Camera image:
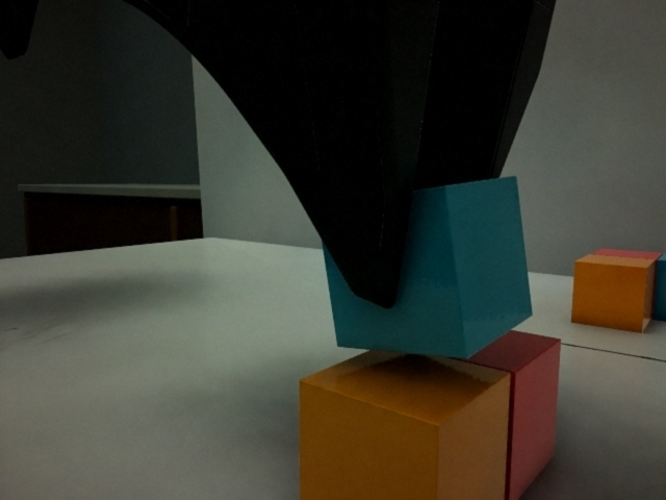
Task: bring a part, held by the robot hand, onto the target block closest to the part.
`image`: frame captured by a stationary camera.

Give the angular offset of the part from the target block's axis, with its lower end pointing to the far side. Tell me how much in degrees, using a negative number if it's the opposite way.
-1
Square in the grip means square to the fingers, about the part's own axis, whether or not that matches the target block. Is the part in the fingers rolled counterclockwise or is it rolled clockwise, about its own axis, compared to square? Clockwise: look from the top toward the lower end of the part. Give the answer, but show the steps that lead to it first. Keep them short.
Across its lower end, its midline runs from [379, 328] to [503, 335]
Square in the fingers, that would run from [378, 328] to [504, 334]
So it's rolled about 2° clockwise
Answer: clockwise
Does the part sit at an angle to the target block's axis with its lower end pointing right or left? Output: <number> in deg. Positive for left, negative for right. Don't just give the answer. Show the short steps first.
Lower end at [435, 331]
30 mm back along its center line: [421, 225]
If it were straight, that would be at [439, 224]
The difference has a component of 17.2 px left
At about 3.7 px/mm, that's 17.2 / 3.7 = 4.6 mm
Its top leans asin(4.6 / 30) = 9° that way, so its lower end points right
Answer: -9
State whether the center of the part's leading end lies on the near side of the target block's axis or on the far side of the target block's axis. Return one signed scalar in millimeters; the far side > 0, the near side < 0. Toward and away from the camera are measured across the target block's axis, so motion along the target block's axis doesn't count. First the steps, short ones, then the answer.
Lower end at [435, 331], target block at [406, 375]
Gap along the axis ≈ 8.4 mm
Pushed straight on, it lands at [435, 360]
Its miss has a component of 17.3 px to the far side
Scale that way ≈ 1.27 px/mm
Offset = 17.3 / 1.27 = 13.6 mm
Answer: 13.6
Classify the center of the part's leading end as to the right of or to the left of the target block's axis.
right
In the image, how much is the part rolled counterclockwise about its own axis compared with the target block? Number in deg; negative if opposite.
-2
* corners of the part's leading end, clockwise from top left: [336, 347], [414, 312], [533, 315], [467, 359]
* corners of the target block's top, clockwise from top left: [297, 379], [385, 342], [512, 372], [438, 425]
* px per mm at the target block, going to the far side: 1.4
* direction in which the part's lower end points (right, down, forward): [0.15, 0.99, 0.08]
